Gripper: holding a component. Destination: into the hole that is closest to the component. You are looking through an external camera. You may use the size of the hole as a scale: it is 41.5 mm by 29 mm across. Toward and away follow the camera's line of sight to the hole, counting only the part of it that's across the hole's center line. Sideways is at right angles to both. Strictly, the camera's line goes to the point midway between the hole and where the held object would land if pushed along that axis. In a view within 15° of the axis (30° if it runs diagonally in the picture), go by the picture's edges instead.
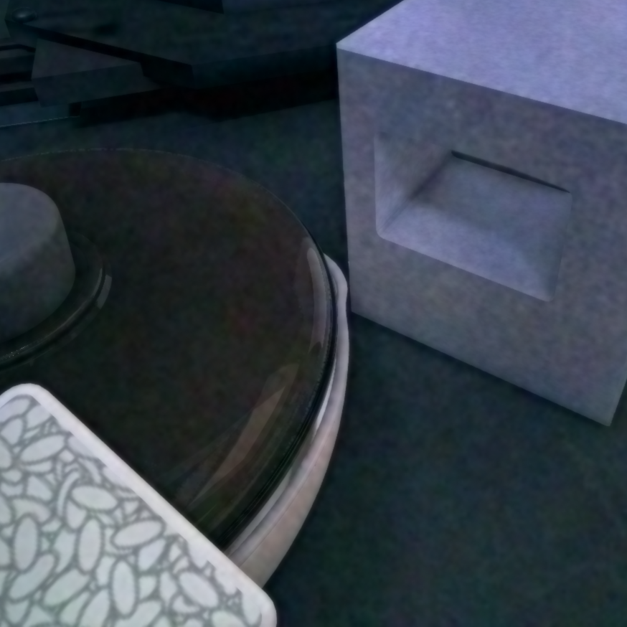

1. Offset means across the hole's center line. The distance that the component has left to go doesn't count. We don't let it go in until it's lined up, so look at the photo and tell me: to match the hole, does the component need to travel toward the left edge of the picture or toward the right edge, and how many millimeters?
Toward the right edge, 7 mm

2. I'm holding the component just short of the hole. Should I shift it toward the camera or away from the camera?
I should shift it away from the camera.

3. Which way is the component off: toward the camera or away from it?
Toward the camera, 8 mm.

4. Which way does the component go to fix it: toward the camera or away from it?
Away from the camera, 8 mm.

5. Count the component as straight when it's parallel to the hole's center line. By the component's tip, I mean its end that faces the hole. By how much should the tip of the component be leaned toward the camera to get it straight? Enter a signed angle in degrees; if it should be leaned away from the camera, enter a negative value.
-3°

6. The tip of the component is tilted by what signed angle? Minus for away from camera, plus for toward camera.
+3°

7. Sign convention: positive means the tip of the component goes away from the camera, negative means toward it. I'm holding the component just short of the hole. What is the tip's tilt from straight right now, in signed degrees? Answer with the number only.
-3
